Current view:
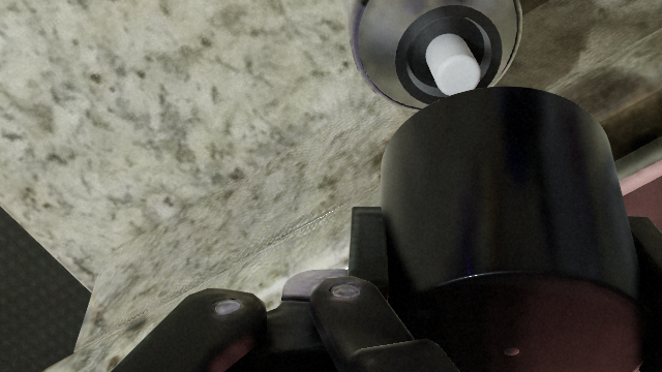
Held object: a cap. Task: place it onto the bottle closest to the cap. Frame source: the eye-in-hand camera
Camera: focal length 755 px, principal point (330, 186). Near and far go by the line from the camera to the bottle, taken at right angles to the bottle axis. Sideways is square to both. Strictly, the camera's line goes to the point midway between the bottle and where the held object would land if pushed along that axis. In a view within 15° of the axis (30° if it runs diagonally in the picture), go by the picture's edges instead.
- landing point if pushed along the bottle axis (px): (462, 107)
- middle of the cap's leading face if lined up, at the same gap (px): (490, 138)
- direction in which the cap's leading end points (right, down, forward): [0.07, -0.74, 0.66]
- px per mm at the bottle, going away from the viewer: 3.4
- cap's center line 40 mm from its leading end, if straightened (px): (546, 280)

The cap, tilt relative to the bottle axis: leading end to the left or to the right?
right

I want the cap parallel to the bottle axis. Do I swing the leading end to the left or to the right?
left
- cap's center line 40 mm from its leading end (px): (508, 321)
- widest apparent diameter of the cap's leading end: 231 px
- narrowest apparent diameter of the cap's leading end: 153 px
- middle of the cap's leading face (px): (493, 170)

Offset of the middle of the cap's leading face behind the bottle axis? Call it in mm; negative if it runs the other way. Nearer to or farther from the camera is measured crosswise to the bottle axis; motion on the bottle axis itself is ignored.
8

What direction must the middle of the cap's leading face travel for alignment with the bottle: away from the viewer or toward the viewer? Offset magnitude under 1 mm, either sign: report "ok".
toward

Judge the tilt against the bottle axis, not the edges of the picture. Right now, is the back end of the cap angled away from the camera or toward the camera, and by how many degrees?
Away from the camera, 11 degrees

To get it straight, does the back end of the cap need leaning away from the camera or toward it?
Toward the camera
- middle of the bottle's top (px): (459, 77)
